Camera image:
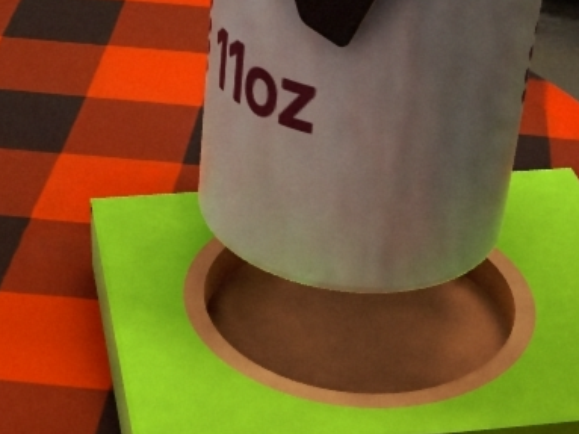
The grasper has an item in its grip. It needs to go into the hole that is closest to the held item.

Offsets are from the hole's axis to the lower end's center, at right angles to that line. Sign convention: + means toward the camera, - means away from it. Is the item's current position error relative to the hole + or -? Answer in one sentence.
The error is -.
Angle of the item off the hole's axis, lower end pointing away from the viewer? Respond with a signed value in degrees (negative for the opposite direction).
-2
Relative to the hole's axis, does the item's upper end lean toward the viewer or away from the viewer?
Away
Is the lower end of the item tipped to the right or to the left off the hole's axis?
Left
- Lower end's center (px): [349, 214]
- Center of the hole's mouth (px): [359, 294]
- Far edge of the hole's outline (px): [365, 211]
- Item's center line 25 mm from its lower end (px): [358, 131]
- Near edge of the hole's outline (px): [352, 393]
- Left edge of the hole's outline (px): [201, 282]
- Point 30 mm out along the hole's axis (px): [367, 199]
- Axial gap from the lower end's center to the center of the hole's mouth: 18 mm
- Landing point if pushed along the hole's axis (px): [344, 269]
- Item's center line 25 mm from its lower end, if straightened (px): [355, 132]
